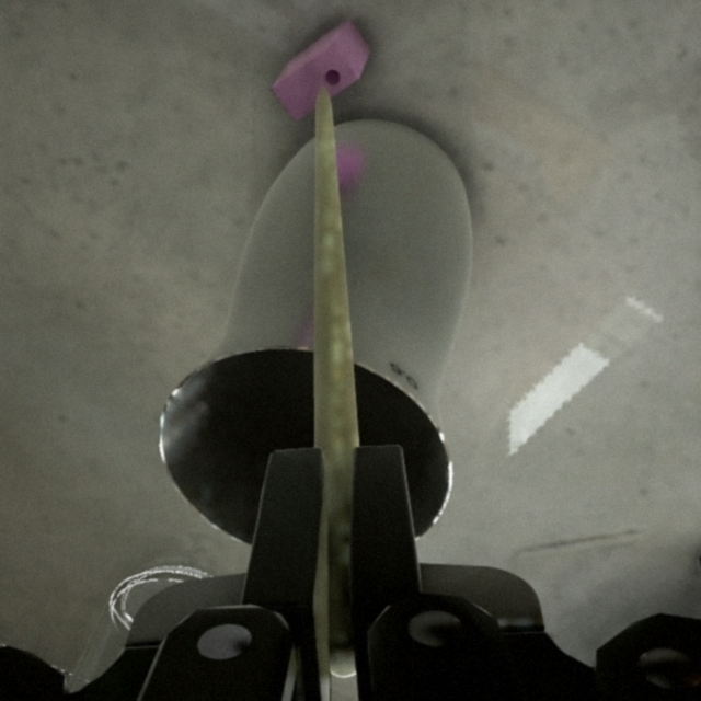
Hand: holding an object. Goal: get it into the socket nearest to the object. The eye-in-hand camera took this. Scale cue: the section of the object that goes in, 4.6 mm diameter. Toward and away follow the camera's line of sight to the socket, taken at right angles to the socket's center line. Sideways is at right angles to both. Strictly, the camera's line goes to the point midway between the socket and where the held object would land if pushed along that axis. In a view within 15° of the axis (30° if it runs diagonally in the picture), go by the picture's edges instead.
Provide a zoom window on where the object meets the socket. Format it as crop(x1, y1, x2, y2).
crop(250, 40, 360, 150)
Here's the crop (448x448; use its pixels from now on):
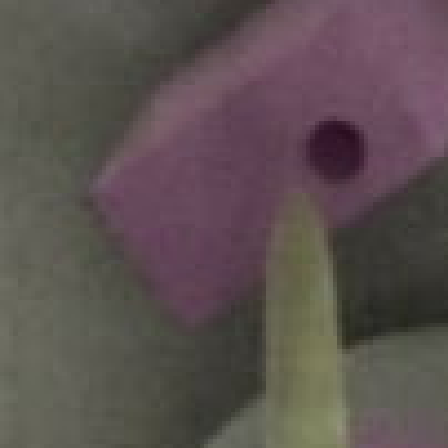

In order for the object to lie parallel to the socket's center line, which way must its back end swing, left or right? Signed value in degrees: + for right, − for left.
-9

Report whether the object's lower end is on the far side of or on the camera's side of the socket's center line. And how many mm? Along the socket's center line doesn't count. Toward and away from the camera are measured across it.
Far side, 3.3 mm

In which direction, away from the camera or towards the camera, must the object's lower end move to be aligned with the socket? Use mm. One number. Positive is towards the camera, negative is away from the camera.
+3.3

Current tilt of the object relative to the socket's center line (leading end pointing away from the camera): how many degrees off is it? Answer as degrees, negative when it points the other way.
+6

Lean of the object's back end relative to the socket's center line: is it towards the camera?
Yes

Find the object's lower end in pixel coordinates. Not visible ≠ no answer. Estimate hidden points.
(297, 202)

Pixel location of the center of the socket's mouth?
(335, 151)

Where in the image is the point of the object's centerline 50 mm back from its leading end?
(305, 414)

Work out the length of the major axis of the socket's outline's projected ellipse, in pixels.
63 px

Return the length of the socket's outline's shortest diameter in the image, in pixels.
59 px

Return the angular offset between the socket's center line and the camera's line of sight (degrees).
20°

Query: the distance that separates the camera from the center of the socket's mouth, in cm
30.2 cm

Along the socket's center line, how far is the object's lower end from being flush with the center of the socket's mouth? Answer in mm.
6.1 mm

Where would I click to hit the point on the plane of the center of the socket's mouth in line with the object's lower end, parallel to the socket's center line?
(309, 178)

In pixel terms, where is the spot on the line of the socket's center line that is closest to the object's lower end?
(323, 174)

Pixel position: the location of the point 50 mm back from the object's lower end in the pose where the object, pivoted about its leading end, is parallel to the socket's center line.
(179, 430)
